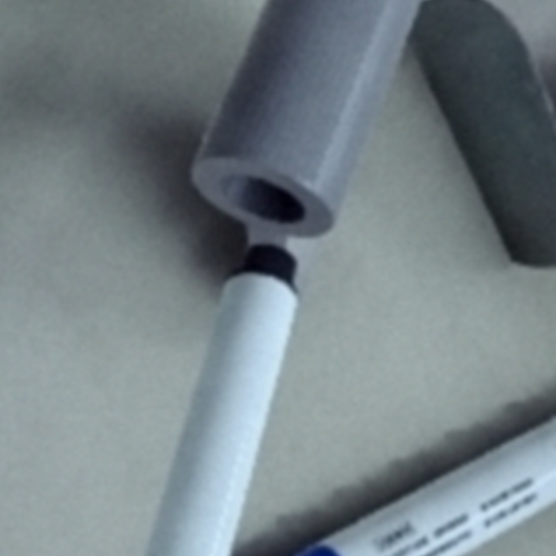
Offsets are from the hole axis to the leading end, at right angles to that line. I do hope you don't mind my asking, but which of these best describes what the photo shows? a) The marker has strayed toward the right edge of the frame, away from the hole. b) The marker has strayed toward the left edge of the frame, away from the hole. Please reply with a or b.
a
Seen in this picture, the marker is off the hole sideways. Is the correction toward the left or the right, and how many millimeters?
Toward the left, 3.9 mm
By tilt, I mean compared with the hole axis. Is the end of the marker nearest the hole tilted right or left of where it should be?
left
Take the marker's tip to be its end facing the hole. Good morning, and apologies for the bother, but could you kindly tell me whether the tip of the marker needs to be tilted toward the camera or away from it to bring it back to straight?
Toward
